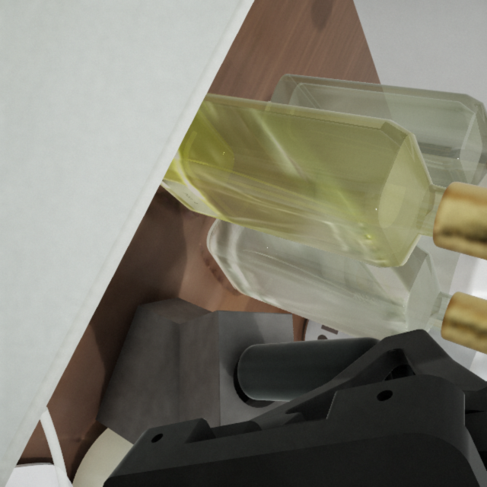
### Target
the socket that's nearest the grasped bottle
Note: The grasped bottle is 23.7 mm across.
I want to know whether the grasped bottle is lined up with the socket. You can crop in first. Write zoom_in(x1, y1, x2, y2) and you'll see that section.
zoom_in(120, 237, 370, 487)
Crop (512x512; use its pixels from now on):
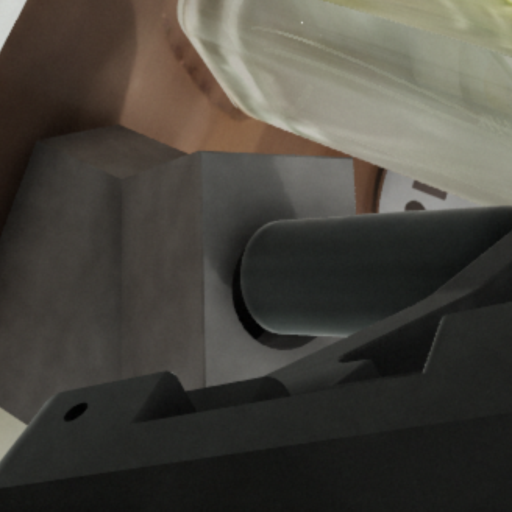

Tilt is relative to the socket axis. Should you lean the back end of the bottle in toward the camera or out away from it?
toward

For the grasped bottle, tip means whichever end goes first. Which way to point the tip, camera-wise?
Away from the camera.
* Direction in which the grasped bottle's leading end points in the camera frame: [-0.65, 0.19, 0.73]
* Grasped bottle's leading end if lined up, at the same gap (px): [289, 289]
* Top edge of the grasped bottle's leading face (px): [274, 221]
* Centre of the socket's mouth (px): [283, 289]
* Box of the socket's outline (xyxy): [232, 230, 334, 349]
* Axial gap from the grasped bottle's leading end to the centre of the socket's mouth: 2.6 mm
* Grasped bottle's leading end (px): [277, 276]

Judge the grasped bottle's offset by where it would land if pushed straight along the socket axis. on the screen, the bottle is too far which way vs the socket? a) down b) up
b

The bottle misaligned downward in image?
No
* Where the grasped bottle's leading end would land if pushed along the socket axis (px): [271, 277]

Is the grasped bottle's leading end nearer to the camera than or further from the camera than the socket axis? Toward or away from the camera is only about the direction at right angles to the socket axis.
Nearer

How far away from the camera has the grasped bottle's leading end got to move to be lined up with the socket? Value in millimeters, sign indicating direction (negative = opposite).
2.6
